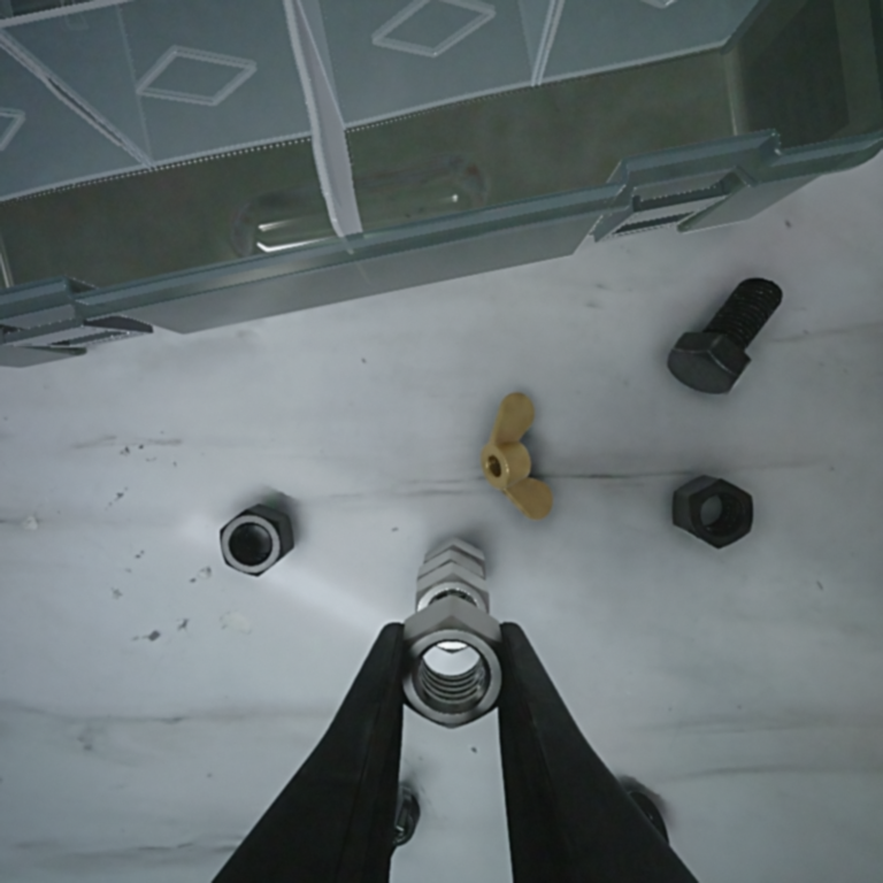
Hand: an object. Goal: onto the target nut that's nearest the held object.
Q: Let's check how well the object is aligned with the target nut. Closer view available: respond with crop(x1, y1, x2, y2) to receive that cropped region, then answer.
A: crop(320, 490, 590, 760)
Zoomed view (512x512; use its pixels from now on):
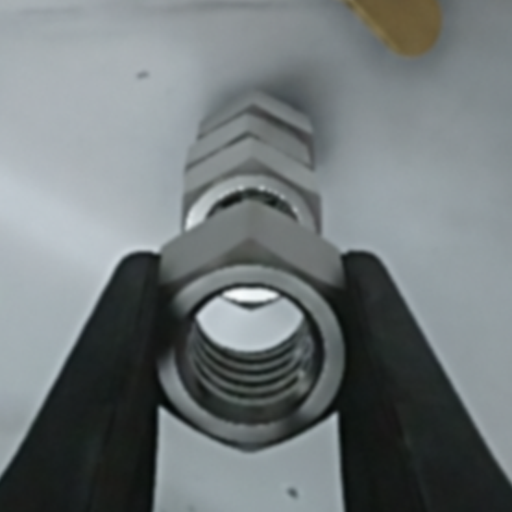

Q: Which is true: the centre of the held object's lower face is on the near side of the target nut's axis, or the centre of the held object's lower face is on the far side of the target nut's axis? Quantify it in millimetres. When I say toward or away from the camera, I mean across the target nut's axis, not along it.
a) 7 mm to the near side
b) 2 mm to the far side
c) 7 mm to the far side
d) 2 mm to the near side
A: a

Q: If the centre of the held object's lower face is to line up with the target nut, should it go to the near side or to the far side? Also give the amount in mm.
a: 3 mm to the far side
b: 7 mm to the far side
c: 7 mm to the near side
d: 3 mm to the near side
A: b

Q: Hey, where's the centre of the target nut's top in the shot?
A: (250, 238)

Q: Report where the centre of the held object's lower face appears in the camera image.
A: (250, 292)

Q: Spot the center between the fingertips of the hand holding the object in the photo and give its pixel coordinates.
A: (249, 299)

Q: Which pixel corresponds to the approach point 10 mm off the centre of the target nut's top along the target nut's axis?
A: (250, 270)

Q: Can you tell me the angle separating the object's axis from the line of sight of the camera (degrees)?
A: 32.0 degrees

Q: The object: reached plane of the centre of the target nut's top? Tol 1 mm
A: No

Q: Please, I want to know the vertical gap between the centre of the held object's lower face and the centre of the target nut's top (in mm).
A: 28 mm

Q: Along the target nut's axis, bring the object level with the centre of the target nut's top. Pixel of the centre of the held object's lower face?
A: (249, 199)
